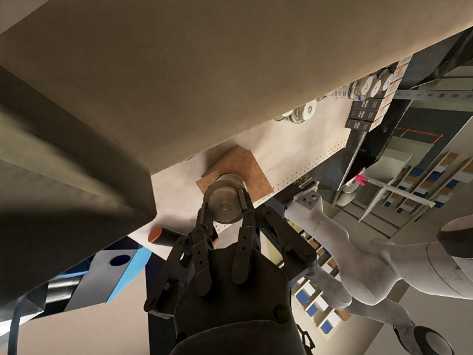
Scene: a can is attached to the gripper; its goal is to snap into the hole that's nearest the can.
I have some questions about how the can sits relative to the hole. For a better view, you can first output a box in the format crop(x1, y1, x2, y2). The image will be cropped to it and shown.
crop(170, 130, 270, 230)
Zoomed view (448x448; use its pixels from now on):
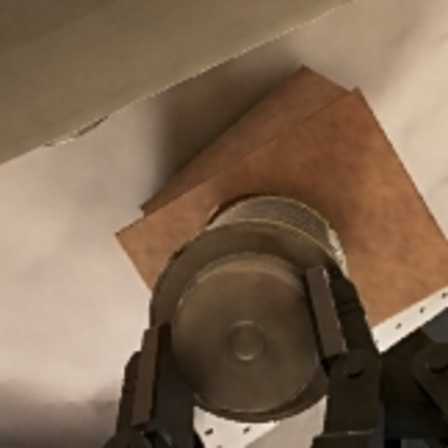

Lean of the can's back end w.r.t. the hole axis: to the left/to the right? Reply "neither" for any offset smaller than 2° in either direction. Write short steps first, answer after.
Leading end at x=272, y=269
50 mm back along its center line: x=261, y=299
If it were straight, that would be at x=259, y=300
The difference has a component of 1.2 px to the right
At about 2.77 px/mm, that's 1.2 / 2.77 = 0.4 mm
Its back end leans asin(0.4 / 50) = 0° that way
Answer: neither

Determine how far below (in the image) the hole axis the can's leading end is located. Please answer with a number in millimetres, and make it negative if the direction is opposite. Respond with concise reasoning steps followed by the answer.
Leading end at x=272, y=269, hole at x=262, y=269
Gap along the axis ≈ 5.3 mm
Pushed straight in, it lands at x=273, y=266
Its miss has a component of 3.3 px toward the top of the picture
Scale that way ≈ 2.19 px/mm
Offset = 3.3 / 2.19 = 1.5 mm
Answer: -1.5

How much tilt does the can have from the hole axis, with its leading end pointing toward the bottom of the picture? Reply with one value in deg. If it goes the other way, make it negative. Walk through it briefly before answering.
Leading end at x=272, y=269
50 mm back along its center line: x=261, y=299
If it were straight, that would be at x=259, y=300
The difference has a component of 1.0 px toward the top of the picture
At about 2.71 px/mm, that's 1.0 / 2.71 = 0.4 mm
Its back end leans asin(0.4 / 50) = 0° that way
Answer: 0
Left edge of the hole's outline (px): x=184, y=269
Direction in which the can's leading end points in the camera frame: [0.04, -0.13, 0.99]
